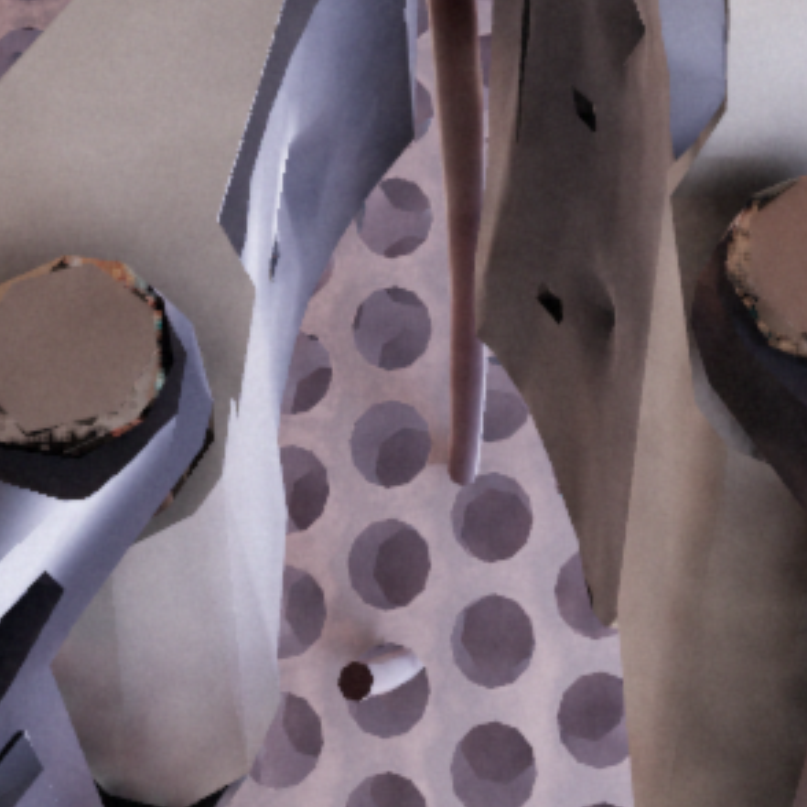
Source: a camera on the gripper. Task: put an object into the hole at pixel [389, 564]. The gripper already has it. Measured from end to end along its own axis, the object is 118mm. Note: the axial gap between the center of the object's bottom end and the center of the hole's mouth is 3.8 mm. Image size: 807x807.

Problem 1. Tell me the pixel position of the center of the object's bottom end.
(463, 471)
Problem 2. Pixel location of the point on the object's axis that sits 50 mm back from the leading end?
(451, 253)
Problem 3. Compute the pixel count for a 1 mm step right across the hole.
10.4
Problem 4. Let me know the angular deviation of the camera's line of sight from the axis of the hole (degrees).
3°
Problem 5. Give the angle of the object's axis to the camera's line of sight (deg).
18°
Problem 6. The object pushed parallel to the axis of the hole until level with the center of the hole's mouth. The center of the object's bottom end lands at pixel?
(464, 473)
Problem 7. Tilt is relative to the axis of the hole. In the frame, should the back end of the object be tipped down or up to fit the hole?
down
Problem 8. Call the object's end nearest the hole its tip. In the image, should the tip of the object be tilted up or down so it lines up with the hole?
up
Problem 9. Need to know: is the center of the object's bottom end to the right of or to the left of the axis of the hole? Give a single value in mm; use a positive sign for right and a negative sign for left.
7.2
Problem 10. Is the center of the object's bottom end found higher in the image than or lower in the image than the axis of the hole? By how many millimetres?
higher, 8.1 mm
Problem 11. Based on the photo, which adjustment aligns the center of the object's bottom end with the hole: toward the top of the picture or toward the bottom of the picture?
down
